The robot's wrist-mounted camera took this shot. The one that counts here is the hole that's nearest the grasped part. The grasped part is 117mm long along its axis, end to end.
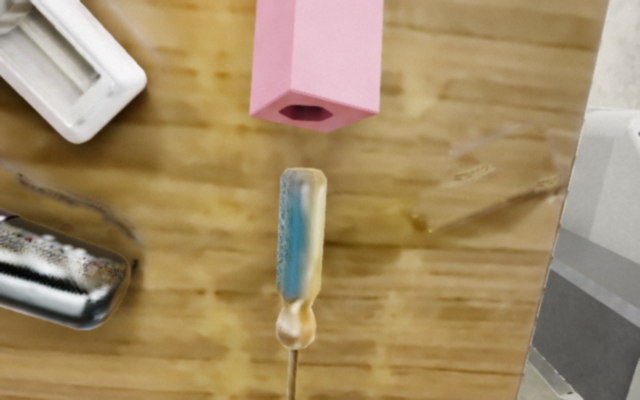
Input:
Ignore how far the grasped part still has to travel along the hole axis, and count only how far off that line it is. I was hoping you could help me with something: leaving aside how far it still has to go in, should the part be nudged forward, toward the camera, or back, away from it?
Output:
forward

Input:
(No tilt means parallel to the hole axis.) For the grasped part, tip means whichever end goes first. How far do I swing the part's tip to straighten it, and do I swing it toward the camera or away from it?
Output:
15°, away from the camera
